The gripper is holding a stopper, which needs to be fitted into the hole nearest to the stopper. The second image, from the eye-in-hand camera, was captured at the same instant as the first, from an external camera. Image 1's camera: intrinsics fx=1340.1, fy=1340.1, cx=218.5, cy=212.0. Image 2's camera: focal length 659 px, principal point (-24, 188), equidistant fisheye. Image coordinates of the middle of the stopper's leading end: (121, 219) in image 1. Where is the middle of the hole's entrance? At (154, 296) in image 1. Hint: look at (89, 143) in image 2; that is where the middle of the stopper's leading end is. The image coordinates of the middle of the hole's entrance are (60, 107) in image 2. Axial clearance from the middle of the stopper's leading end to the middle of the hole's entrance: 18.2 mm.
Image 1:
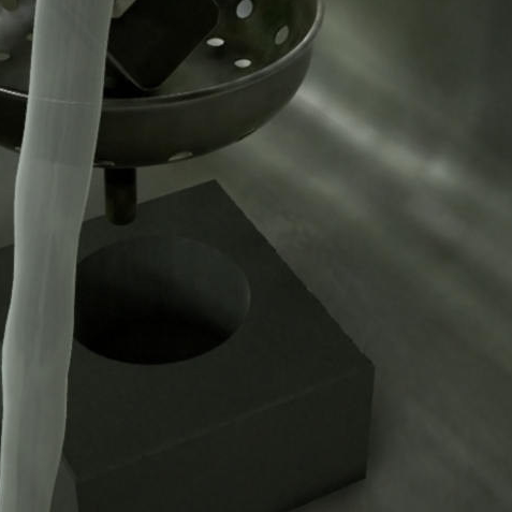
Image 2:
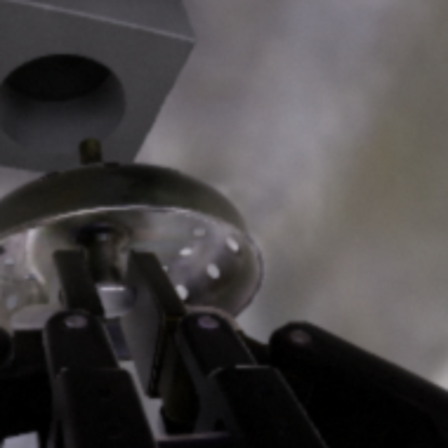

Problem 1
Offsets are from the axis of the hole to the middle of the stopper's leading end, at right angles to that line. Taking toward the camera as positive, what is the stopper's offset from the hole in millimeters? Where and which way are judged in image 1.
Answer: -4.8 mm
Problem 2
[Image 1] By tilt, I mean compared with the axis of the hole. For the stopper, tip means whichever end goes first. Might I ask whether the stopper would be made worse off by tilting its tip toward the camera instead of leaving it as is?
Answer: Yes
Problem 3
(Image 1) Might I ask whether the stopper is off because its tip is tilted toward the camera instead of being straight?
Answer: Yes
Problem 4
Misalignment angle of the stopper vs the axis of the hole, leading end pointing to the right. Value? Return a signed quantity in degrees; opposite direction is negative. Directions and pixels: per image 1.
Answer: -2.3
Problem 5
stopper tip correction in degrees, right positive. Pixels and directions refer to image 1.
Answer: 2.3
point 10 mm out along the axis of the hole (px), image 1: (152, 261)
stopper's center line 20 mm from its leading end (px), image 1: (119, 138)
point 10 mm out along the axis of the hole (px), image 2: (62, 129)
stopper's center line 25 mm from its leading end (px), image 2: (98, 213)
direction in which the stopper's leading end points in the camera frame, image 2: [0.01, -0.79, 0.61]
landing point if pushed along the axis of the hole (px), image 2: (84, 102)
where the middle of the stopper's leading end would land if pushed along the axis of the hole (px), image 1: (126, 283)
